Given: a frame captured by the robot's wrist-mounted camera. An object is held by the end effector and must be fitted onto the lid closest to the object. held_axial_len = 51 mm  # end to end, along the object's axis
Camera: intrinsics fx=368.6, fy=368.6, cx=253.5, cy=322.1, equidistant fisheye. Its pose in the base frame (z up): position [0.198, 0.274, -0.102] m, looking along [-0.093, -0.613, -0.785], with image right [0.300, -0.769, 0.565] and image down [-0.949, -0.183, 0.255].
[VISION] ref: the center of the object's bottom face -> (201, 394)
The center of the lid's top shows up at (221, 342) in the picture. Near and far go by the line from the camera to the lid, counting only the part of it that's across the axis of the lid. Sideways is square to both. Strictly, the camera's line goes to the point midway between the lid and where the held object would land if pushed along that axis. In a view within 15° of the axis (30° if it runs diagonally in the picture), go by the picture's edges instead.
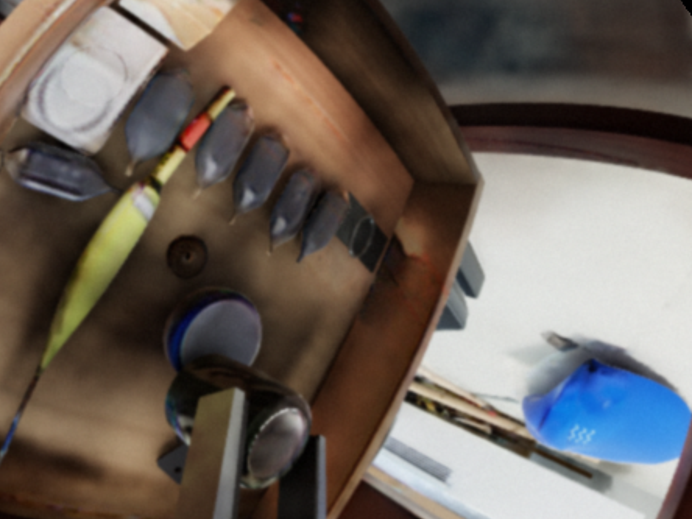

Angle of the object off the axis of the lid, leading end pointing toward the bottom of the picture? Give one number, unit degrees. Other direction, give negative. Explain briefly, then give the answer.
Leading end at (201, 394)
50 mm back along its center line: (278, 438)
If it were straight, that would be at (271, 454)
The difference has a component of 17.8 px toward the top of the picture
At about 3.01 px/mm, that's 17.8 / 3.01 = 5.9 mm
Its rear end leans asin(5.9 / 50) = 7° that way, so its leading end points toward the bottom of the picture
Answer: 7
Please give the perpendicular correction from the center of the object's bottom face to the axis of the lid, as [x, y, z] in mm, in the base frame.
[23.1, -5.4, 0.0]
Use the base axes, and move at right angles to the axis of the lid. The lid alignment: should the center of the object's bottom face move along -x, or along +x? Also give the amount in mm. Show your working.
Move toward the bottom of the picture ≈ -23.3 mm, along [-0.91, 0.41, 0.00]
Move to the far side ≈ -4.5 mm, along [-0.41, -0.91, 0.00]
x: -23.3 × -0.91 + -4.5 × -0.41 = 23.0 mm
Answer: +x, 23.0 mm
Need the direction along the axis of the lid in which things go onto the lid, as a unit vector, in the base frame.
[0.00, 0.00, -1.00]
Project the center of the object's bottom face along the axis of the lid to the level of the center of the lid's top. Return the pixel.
(196, 390)
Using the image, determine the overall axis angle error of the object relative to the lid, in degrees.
7°
